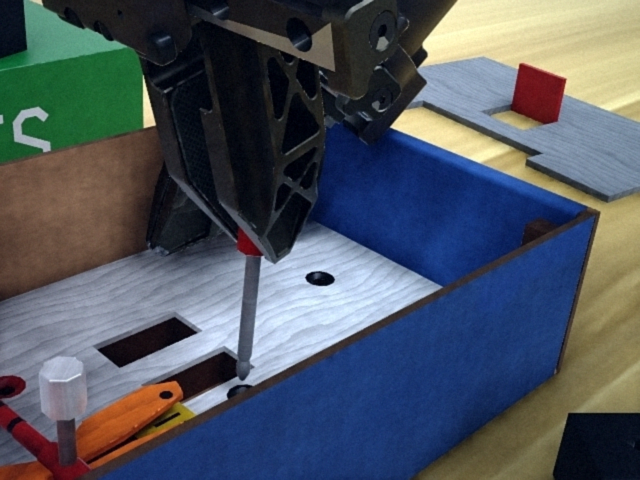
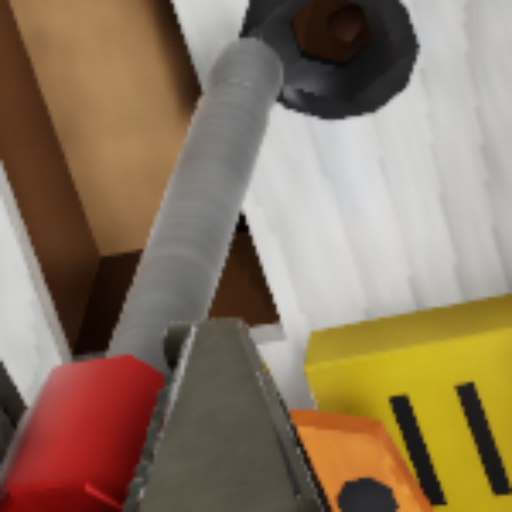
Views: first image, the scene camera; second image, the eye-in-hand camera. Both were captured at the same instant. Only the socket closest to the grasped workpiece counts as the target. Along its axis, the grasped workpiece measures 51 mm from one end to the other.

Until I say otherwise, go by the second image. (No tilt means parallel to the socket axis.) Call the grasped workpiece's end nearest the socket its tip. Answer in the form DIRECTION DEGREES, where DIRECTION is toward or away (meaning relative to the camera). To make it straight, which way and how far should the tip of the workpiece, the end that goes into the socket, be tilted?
toward 3

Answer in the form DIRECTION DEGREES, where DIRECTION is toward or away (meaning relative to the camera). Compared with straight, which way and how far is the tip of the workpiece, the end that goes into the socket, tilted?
away 3

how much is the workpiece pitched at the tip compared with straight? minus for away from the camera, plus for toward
-3°

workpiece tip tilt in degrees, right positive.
3

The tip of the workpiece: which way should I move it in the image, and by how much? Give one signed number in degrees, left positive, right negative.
3°

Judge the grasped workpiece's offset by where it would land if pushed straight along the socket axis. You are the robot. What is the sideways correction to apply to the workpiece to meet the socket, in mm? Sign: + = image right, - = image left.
+3.9 mm
